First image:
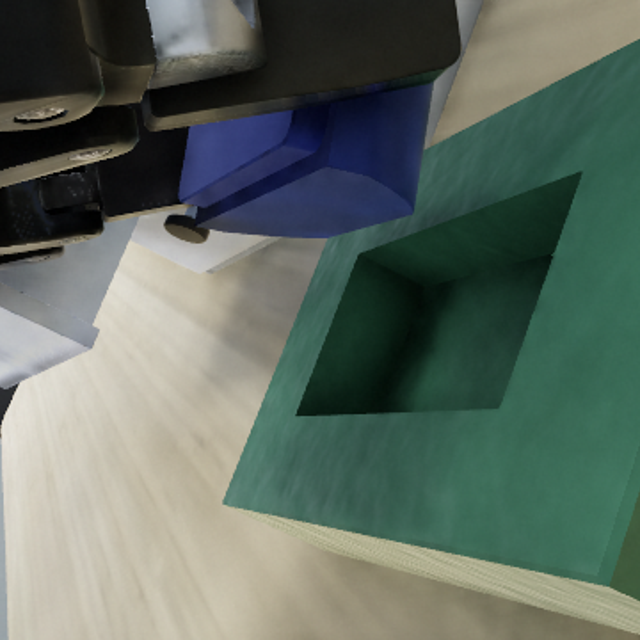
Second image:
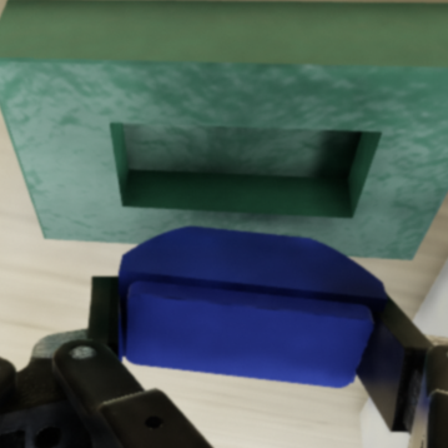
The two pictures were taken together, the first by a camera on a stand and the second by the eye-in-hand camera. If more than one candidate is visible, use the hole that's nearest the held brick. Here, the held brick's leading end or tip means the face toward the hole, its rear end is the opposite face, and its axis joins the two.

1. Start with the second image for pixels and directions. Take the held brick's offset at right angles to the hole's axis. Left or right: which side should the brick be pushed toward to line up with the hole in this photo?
left
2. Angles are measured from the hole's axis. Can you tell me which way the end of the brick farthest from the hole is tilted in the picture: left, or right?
Right
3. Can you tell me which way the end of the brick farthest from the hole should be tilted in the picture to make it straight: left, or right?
Left
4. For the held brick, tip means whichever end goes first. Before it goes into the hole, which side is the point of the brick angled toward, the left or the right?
It's angled toward the left.
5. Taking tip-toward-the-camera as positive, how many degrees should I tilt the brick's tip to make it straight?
14 degrees
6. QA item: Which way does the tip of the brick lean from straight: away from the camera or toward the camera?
The tip leans 14° away from the camera.
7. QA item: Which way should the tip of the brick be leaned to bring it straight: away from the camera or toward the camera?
The tip should be leaned 14° toward the camera.
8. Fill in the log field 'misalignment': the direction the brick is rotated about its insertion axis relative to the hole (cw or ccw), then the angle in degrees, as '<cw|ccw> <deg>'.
cw 5
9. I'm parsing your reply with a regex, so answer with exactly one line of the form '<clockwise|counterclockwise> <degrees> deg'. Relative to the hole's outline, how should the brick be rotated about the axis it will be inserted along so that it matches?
counterclockwise 5 deg
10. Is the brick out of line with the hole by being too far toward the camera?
No
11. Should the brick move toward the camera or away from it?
toward
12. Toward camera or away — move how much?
26 mm toward the camera.
